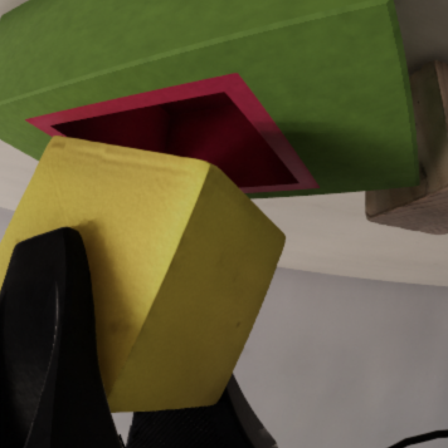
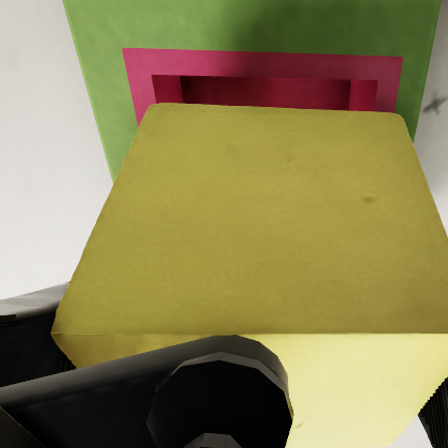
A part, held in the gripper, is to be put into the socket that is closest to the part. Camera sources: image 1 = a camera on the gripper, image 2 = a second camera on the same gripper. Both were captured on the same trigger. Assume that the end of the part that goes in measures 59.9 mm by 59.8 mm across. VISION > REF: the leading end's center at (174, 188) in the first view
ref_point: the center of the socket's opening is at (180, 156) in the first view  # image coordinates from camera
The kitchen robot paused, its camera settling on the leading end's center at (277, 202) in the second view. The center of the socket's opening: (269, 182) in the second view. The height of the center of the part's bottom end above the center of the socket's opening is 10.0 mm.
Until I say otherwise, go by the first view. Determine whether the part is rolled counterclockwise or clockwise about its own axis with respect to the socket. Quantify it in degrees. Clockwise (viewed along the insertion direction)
clockwise, 0.6 degrees
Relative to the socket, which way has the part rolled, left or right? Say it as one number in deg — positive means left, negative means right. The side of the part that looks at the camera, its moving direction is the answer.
-0.6
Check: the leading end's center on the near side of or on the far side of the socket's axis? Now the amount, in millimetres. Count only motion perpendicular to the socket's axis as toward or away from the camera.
far side, 2.7 mm
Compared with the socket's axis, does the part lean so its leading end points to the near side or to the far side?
near side
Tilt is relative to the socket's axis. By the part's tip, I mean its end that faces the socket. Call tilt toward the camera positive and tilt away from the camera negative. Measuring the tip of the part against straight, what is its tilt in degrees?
+5.9°
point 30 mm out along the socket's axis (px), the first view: (164, 248)
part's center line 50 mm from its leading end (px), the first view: (109, 334)
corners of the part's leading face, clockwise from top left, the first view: (52, 133), (211, 160), (288, 236), (154, 202)
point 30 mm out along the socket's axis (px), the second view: (271, 234)
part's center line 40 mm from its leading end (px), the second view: (276, 320)
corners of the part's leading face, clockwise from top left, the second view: (147, 101), (402, 111), (361, 267), (190, 266)
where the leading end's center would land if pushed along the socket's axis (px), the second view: (276, 187)
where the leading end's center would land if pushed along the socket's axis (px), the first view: (179, 159)
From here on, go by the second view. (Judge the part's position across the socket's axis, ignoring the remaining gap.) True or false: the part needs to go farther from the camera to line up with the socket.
False
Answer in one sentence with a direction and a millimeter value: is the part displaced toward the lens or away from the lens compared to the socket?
It is displaced 1.9 mm away from the lens.
